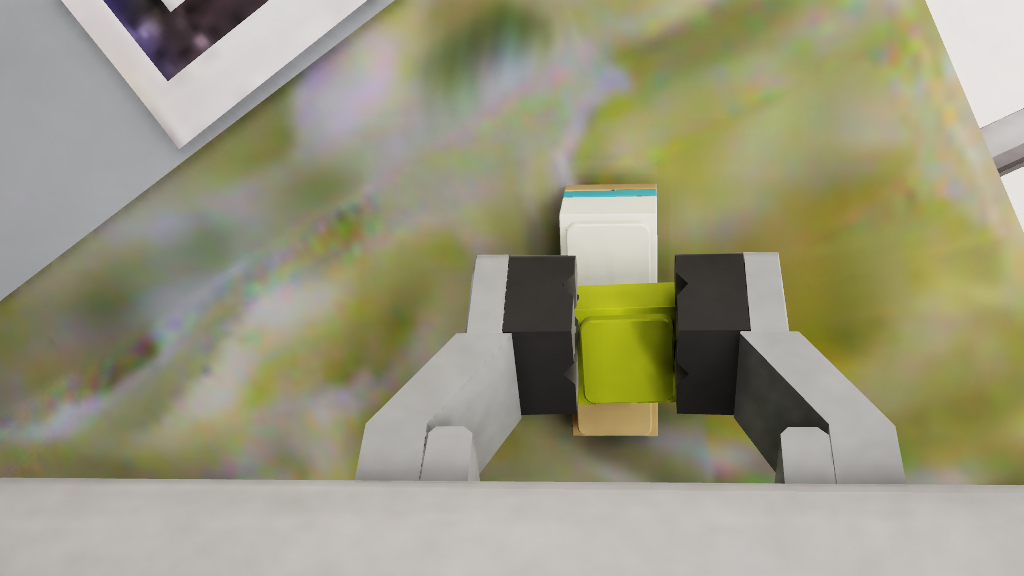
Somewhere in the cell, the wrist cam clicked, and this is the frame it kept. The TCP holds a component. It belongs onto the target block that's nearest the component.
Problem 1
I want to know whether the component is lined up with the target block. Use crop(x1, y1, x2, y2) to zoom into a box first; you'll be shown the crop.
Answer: crop(500, 200, 760, 460)
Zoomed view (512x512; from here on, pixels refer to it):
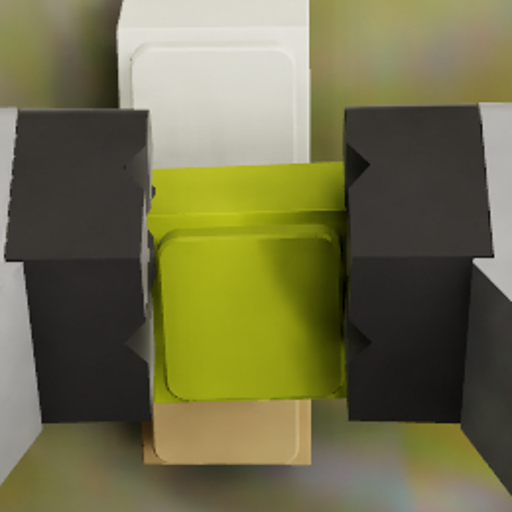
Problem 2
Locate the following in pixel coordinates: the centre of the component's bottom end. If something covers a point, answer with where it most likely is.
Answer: (252,256)
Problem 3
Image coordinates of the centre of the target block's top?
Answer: (214,171)
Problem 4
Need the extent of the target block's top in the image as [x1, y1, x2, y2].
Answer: [127, 46, 298, 291]
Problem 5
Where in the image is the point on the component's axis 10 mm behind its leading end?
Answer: (251,311)
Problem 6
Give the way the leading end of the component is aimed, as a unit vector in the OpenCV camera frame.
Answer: [0.09, -0.38, 0.92]
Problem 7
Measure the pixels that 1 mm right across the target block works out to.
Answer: 12.1
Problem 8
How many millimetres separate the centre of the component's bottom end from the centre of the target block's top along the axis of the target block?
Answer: 10.9 mm
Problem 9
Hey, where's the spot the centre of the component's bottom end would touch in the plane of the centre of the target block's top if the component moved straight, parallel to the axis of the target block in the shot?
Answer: (254,204)
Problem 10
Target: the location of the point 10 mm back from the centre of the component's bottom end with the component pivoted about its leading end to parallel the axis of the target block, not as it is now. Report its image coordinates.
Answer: (249,309)
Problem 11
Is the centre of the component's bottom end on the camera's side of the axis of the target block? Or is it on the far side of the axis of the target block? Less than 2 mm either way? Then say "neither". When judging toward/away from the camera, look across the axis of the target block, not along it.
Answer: Far side
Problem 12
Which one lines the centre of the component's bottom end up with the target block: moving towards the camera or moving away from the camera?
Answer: Towards
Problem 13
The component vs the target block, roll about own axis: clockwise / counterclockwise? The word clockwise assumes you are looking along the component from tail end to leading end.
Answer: Counterclockwise
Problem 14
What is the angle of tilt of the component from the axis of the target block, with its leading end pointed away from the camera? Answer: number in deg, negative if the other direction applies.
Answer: -1
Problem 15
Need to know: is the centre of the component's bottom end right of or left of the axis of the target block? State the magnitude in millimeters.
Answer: 3.5 mm right
